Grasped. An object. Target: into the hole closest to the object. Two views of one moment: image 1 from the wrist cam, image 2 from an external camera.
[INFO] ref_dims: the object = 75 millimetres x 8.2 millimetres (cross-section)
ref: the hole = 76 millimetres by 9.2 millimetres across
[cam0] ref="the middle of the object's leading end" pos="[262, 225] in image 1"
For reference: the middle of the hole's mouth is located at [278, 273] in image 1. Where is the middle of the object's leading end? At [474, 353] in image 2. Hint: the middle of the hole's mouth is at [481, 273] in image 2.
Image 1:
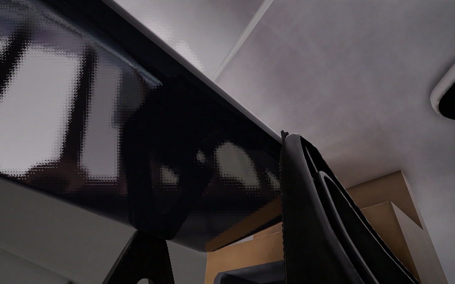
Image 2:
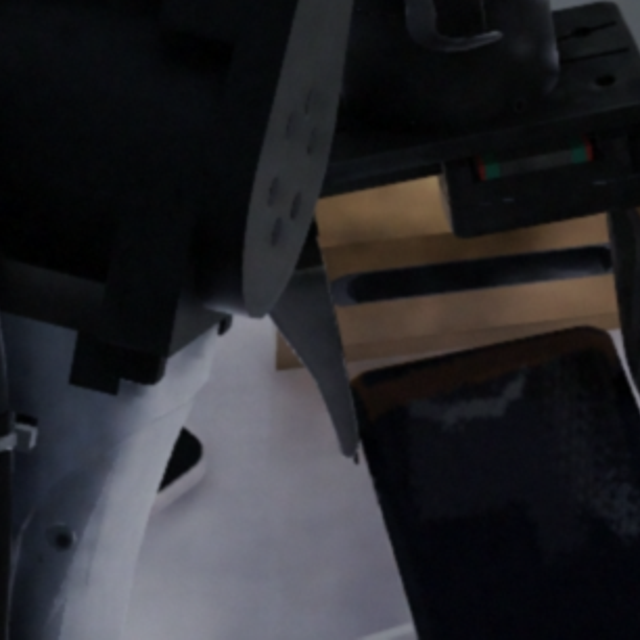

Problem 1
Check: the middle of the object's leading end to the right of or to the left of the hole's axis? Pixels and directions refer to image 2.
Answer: Left
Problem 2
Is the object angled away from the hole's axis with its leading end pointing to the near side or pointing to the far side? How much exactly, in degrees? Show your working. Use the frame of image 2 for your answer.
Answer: If it were straight, the object would be seen about 35° from end-on
It's seen about 36° from end-on
Its tail end leans 36 - 35 = 1° to the far side, so its leading end points to the near side
=> 1° to the near side
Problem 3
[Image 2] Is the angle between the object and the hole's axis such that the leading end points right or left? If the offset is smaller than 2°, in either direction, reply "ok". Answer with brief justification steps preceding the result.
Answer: Leading end at [474, 353]
50 mm back along its center line: [510, 458]
If it were straight, that would be at [512, 456]
The difference has a component of 2.6 px left
At about 3.76 px/mm, that's 2.6 / 3.76 = 0.7 mm
Its tail end leans asin(0.7 / 50) = 1° that way, so its leading end points right
=> ok
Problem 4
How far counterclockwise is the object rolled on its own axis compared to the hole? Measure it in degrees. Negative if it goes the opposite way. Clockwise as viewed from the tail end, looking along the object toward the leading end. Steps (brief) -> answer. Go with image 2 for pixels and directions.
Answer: Across its leading end, its midline runs from [354, 379] to [594, 328]
Matched to the hole, that would run from [353, 368] to [595, 339]
So it's rolled about 6° counterclockwise
=> 6
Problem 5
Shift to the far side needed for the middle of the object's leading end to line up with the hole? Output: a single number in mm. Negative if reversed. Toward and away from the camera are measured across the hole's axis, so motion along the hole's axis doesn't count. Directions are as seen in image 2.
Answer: -12.8
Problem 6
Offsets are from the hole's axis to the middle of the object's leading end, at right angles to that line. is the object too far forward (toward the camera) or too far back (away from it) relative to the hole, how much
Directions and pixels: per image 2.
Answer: too far back, 12.8 mm
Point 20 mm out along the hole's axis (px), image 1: [246, 262]
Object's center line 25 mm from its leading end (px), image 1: [220, 204]
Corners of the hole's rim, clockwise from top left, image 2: [346, 275], [616, 243], [615, 271], [346, 304]
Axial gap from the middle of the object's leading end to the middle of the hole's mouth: 16.6 mm
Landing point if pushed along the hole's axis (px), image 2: [462, 321]
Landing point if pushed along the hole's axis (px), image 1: [285, 236]
